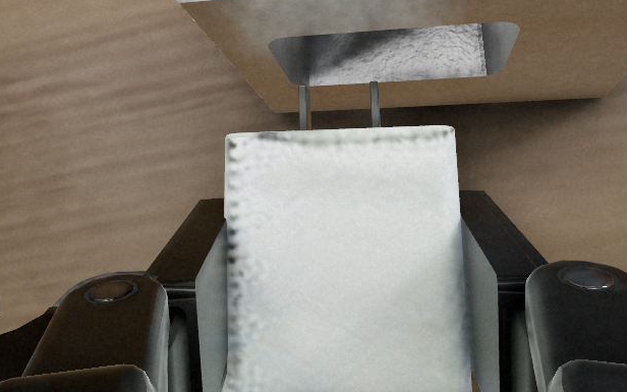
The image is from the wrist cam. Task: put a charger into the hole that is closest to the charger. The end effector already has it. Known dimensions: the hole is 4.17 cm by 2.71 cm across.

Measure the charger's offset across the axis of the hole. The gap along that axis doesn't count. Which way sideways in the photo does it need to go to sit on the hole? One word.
right

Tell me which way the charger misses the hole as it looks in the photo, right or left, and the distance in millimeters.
Left, 9.6 millimeters

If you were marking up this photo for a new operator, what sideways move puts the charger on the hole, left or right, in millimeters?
Right, 9.6 mm

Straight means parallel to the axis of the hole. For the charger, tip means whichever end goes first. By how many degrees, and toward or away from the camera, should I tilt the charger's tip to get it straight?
7.6 degrees, away from the camera.
